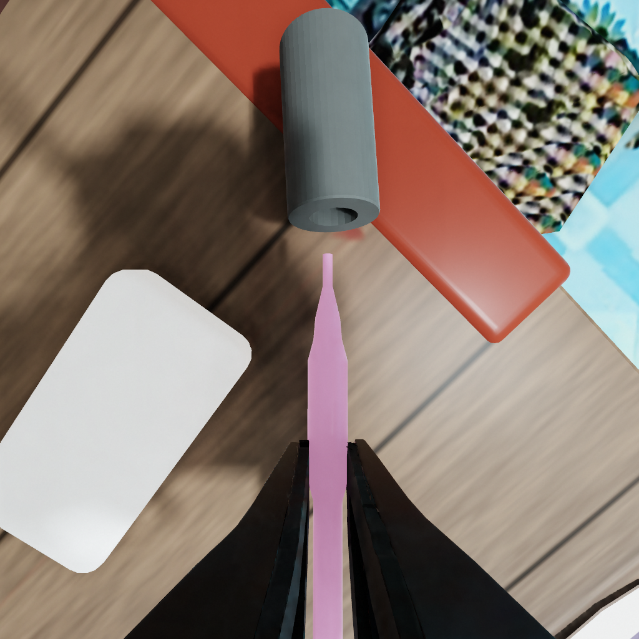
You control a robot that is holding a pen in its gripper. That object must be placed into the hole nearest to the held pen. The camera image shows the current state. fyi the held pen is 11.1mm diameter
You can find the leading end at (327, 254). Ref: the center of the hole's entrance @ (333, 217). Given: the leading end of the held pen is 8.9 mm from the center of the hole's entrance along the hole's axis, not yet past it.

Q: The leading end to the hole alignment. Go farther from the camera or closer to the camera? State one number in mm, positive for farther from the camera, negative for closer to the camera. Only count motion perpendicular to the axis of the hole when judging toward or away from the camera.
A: -4.7
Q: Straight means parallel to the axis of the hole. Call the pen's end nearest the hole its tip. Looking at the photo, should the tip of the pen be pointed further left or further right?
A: It should be pointed further left.
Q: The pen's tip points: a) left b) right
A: b
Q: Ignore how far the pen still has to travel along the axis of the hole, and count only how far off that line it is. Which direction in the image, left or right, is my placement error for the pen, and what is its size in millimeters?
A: Left, 2.3 mm
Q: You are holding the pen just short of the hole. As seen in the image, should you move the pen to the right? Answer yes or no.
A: Yes
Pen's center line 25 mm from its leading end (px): (327, 342)
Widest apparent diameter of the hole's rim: 48 px
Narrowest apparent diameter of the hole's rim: 18 px
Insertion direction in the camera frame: [-0.06, -1.00, 0.07]
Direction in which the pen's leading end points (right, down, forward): [0.00, -1.00, 0.05]
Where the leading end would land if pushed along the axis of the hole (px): (325, 224)
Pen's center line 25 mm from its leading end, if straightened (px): (332, 342)
